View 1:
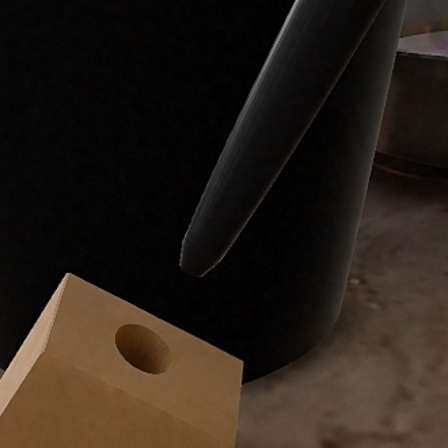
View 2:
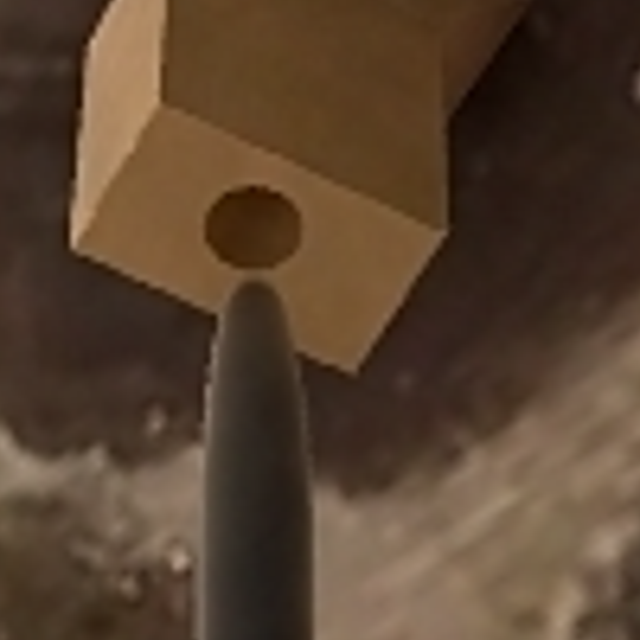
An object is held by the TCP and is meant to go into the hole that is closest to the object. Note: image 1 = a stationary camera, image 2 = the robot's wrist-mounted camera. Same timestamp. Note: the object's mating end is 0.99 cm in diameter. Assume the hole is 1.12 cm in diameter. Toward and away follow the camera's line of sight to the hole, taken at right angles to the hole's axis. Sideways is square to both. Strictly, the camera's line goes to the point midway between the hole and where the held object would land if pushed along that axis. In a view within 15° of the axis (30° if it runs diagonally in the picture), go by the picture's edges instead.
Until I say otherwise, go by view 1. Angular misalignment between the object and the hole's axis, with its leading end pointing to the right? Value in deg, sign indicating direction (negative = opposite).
7
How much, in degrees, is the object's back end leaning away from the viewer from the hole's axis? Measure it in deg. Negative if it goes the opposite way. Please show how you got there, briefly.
If it were straight, the object would be seen about 57° from end-on
It's seen about 67° from end-on
Its back end leans 67 - 57 = 10° away from the viewer, so its leading end points toward the viewer
Final answer: 10
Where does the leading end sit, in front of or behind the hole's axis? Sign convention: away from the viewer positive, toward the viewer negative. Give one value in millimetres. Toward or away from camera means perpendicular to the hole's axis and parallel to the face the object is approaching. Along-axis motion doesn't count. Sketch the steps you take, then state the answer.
View 1: leading end at [191, 269], hole at [143, 348]
View 2: leading end at [254, 295], hole at [253, 228]
Let g be the gap along the axis, d the offset away from view 1's camera, and s the offset to the right in view 1
s ≈ -1.6 mm
In view 1 it looks 14.8 mm out along the axis: 0.79 g + 0.61 d = 14.8
In view 2 it looks 7.1 mm out along the axis: 0.55 g - 0.62 d + 0.56 s = 7.1
Solving: g = 17.0 mm, d = 2.2 mm
Final answer: 2.2
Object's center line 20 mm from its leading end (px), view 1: [251, 160]
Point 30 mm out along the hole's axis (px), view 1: [239, 223]
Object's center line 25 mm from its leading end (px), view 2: [255, 388]
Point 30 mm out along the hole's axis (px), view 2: [249, 385]
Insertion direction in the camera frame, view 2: [0.02, -0.68, 0.73]
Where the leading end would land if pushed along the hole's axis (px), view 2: [256, 208]
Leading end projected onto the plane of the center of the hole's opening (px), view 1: [141, 336]
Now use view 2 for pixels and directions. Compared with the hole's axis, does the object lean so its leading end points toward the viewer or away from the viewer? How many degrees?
12° away
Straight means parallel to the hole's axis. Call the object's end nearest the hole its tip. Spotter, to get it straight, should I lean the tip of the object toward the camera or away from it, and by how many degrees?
Toward the camera, 12°
